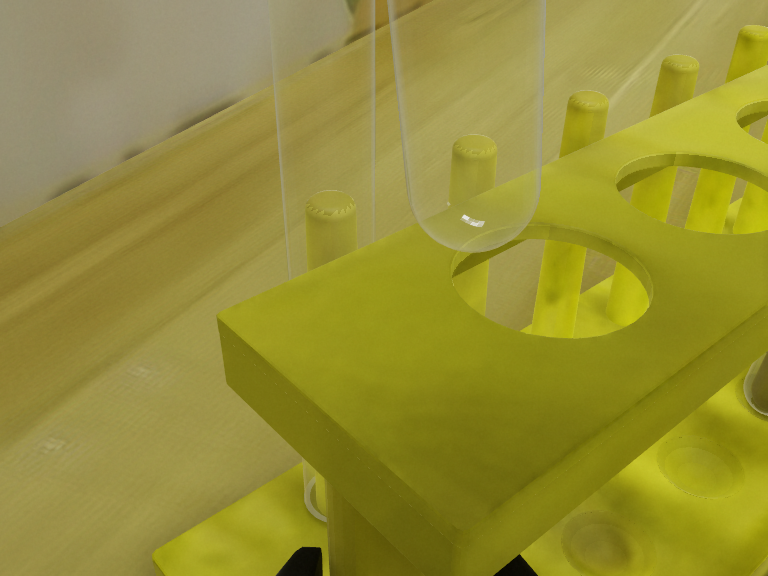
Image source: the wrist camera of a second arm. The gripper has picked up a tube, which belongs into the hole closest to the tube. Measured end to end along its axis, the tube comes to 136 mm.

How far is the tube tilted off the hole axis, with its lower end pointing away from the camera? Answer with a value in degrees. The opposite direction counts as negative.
7
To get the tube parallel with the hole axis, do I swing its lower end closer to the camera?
Yes
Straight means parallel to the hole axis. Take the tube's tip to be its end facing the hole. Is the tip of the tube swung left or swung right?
It's swung right.
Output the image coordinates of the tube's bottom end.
(475, 238)
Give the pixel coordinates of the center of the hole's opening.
(550, 275)
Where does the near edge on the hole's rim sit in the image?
(548, 336)
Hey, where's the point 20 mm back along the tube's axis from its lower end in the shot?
(469, 77)
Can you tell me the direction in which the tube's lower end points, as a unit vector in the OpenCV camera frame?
[0.10, 0.75, 0.65]
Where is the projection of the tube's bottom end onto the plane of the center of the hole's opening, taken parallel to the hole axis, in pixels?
(472, 272)
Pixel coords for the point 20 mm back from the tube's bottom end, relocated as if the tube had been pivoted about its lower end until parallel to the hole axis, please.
(487, 67)
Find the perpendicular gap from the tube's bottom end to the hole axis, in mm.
9.0 mm
